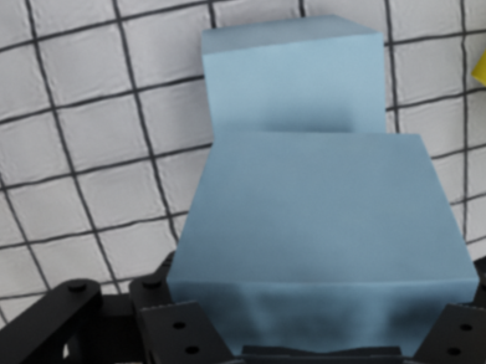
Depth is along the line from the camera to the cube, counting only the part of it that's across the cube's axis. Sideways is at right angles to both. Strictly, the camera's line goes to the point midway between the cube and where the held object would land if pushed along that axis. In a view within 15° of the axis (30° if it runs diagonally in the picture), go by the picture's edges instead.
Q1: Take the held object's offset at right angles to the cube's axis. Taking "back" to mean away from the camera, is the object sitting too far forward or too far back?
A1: too far back
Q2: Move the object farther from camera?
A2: No
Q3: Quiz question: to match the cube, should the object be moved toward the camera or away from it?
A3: Toward it
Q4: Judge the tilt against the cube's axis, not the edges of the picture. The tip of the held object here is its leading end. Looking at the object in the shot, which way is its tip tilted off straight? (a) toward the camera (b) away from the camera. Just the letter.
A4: a
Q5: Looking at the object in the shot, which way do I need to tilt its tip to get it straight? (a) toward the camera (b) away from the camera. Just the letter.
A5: b
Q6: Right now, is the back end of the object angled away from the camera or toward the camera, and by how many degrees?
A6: Away from the camera, 1.7 degrees
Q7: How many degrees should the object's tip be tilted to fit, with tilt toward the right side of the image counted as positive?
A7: -15.0°
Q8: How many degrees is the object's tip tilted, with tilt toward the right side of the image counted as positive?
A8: 15.0°
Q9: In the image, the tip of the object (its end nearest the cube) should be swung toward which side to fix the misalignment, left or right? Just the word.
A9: left
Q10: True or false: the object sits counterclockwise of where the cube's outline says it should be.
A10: False.
